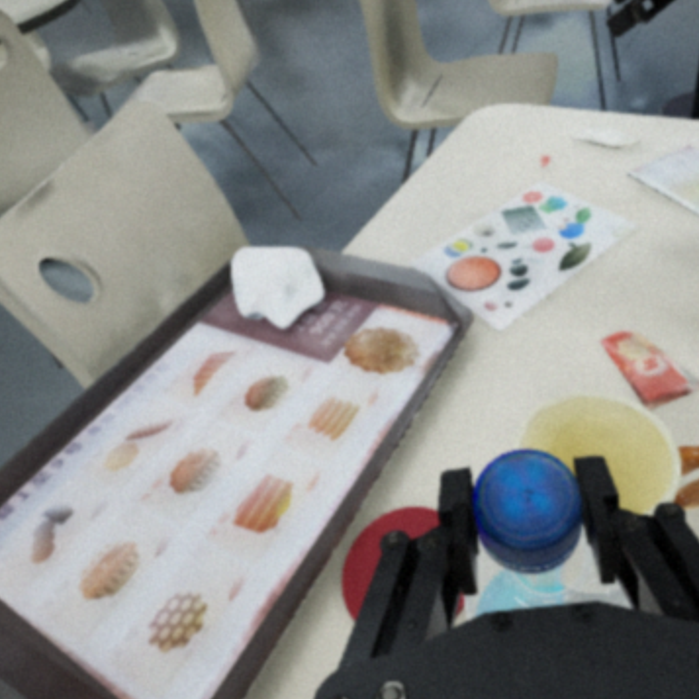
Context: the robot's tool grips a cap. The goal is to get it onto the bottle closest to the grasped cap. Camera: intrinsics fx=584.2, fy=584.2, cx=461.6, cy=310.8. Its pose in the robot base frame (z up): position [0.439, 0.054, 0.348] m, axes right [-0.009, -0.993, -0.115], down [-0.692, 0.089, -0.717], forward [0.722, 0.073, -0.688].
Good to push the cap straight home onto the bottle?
Not yet. Move the cap 5.0 mm right and 7.0 mm away from the camera. Then slide it straight on.
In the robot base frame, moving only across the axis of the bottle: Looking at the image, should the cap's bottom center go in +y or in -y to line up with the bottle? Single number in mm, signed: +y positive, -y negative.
-5.3
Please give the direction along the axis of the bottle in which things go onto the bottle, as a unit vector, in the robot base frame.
[0.00, 0.00, -1.00]
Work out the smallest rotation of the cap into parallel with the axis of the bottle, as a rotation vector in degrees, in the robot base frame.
[0, 1, 0]
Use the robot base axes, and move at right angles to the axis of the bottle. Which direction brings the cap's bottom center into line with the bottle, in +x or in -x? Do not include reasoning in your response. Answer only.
+x
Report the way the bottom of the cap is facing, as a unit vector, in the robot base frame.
[0.01, -0.01, -1.00]
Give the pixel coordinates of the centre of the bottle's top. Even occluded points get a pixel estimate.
(545, 533)
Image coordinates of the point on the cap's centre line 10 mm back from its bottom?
(527, 506)
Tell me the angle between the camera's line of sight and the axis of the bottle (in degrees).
25
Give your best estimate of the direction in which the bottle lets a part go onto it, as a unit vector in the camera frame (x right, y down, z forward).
[0.11, 0.72, 0.69]
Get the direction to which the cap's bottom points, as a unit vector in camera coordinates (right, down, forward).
[0.12, 0.71, 0.70]
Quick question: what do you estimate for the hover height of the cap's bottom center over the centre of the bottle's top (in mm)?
23.2
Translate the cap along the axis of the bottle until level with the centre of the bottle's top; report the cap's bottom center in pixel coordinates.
(531, 554)
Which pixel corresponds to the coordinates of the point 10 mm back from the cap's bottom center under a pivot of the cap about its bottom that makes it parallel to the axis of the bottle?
(527, 505)
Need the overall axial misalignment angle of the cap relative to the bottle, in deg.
1
